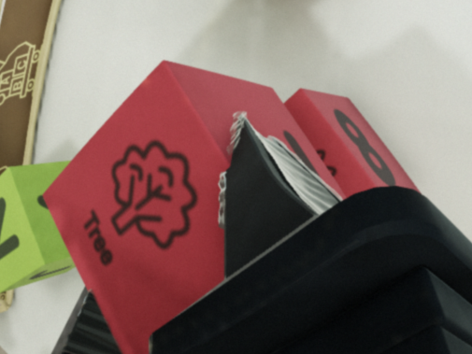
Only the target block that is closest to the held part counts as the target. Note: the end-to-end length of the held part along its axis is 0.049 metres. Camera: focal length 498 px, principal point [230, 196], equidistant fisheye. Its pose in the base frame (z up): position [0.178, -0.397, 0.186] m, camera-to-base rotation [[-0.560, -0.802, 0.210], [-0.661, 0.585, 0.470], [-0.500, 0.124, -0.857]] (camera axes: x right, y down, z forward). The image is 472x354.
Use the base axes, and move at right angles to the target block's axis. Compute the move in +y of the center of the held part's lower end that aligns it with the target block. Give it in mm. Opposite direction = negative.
-5.2
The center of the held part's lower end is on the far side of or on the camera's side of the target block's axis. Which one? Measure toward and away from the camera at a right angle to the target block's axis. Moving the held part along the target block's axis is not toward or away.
far side
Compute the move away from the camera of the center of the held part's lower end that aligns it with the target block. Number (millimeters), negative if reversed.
-6.4
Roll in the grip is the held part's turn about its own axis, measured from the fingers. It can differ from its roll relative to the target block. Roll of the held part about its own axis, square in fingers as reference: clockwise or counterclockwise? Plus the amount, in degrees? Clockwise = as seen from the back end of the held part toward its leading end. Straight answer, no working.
1.9° clockwise
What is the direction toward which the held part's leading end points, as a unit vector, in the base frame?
[-0.05, 0.02, -1.00]
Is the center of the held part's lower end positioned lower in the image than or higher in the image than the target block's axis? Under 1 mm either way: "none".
higher
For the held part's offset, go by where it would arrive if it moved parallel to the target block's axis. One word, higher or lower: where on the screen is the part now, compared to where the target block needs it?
higher
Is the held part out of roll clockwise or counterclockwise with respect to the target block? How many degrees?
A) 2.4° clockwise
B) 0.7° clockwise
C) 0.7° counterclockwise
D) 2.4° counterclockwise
A
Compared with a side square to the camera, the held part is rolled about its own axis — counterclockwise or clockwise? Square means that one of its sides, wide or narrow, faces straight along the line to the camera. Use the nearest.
counterclockwise
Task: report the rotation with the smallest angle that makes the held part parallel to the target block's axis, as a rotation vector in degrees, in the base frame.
[-1, -3, 0]
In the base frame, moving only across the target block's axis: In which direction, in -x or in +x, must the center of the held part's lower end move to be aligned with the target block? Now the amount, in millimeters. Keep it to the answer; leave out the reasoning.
4.3 mm -x
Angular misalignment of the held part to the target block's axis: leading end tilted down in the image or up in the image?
down
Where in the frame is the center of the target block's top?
[289, 203]
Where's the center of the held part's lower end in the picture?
[255, 206]
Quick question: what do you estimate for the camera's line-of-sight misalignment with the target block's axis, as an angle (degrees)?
24.7
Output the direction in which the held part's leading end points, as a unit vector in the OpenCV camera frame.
[0.51, -0.07, 0.85]
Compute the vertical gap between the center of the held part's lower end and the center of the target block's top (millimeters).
9.5
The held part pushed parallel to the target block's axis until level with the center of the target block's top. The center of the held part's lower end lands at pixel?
[269, 202]
